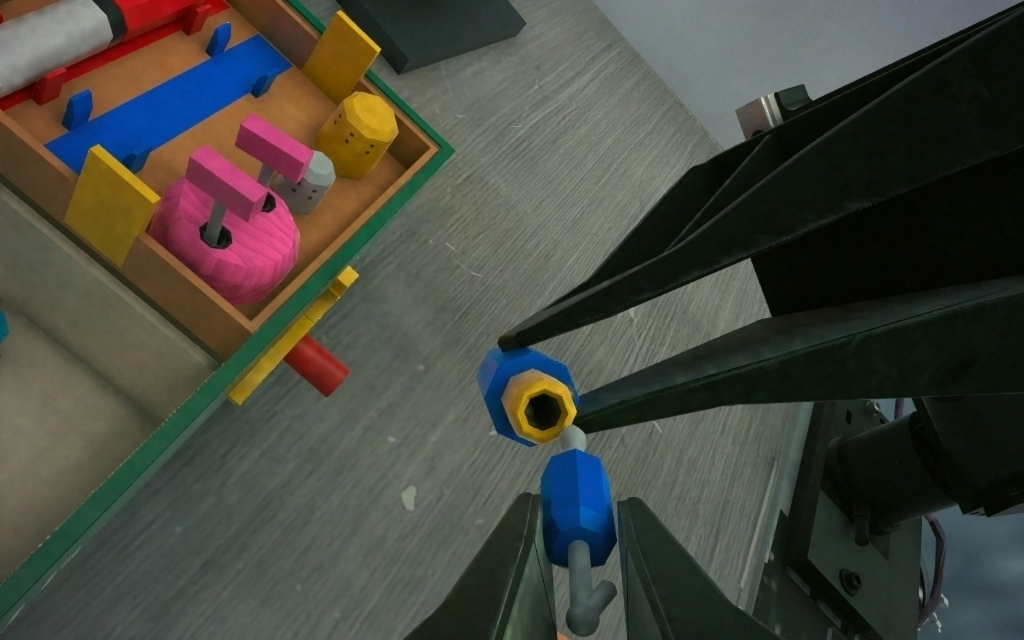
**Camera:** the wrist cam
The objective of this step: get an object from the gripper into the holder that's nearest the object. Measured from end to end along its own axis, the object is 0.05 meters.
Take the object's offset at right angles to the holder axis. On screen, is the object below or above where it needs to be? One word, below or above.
below
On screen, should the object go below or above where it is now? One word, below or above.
above
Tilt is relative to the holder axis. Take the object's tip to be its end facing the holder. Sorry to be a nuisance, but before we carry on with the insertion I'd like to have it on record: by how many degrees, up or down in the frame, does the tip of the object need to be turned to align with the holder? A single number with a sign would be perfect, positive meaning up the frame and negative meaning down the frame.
-14°
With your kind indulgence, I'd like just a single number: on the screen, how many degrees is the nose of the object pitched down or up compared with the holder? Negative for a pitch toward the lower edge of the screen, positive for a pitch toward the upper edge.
+14°
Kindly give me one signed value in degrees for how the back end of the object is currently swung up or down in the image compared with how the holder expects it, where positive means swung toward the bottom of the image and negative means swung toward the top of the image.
+14°
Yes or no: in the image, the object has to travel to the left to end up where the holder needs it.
Yes
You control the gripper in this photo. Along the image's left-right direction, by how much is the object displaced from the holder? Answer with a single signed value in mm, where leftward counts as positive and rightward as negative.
-4 mm
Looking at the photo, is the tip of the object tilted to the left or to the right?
To the right.
